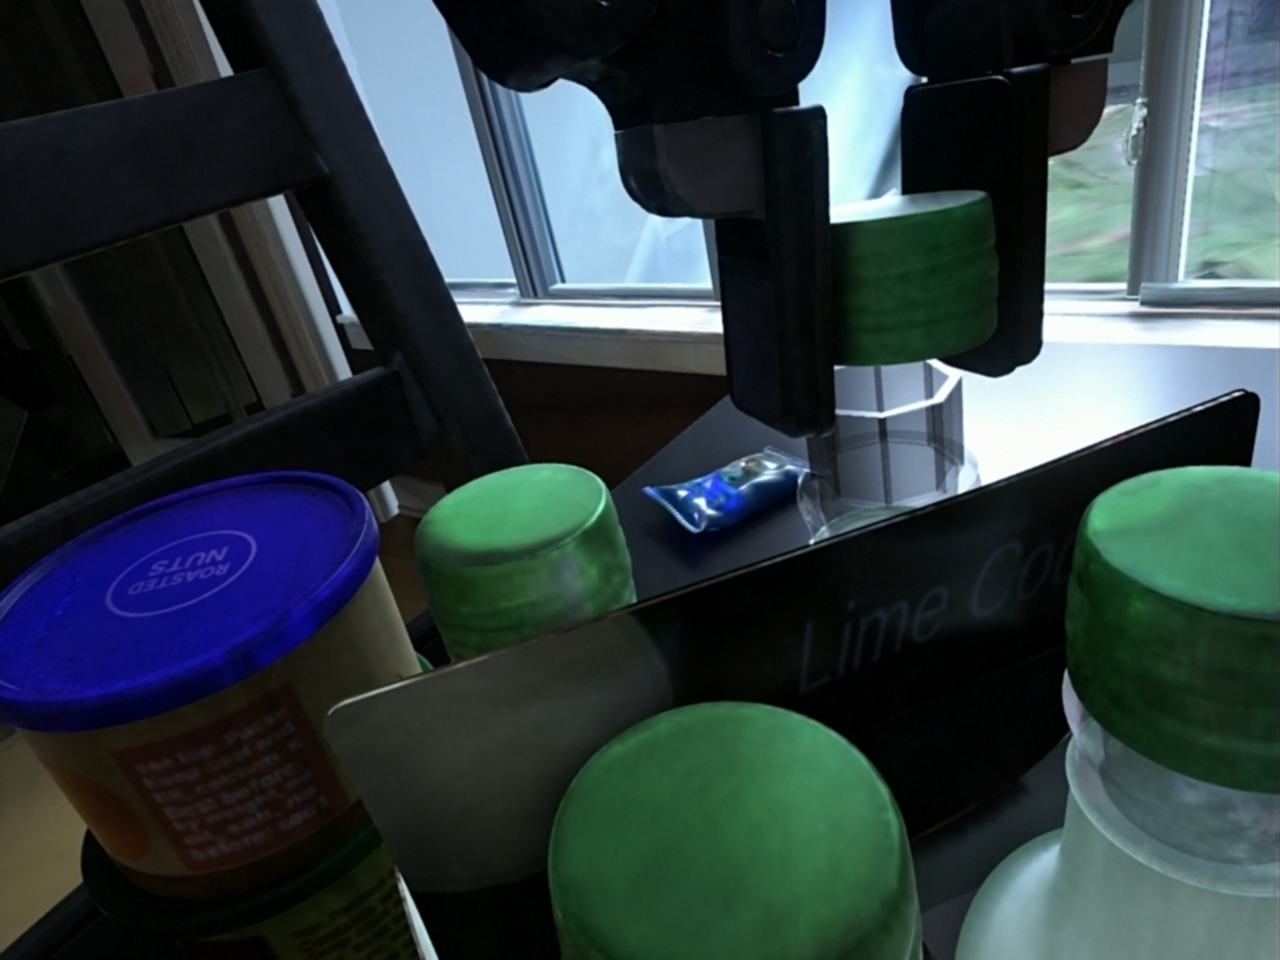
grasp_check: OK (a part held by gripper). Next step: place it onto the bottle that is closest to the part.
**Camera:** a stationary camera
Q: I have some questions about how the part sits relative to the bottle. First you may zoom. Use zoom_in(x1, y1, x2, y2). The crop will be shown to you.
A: zoom_in(700, 170, 1010, 480)
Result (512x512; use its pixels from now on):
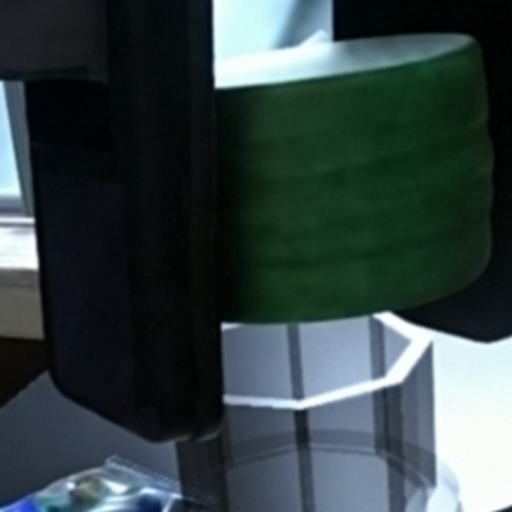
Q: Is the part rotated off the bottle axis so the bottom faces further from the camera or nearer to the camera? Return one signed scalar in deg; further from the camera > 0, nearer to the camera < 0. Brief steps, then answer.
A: Bottom at (318, 283)
10 mm back along its center line: (310, 159)
If it were straight, that would be at (310, 162)
The difference has a component of 4.2 px further from the camera
At about 3.69 px/mm, that's 4.2 / 3.69 = 1.1 mm
Its back end leans asin(1.1 / 10) = 6° that way, so its bottom points nearer to the camera
Answer: -6
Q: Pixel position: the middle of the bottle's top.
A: (295, 352)
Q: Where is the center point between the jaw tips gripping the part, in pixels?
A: (306, 359)
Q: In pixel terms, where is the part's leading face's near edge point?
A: (322, 328)
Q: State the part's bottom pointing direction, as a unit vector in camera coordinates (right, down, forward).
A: [0.17, 0.92, 0.36]
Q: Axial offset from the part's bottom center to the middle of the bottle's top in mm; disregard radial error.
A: 5.6 mm
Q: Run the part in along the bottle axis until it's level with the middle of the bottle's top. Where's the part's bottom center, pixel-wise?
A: (322, 348)
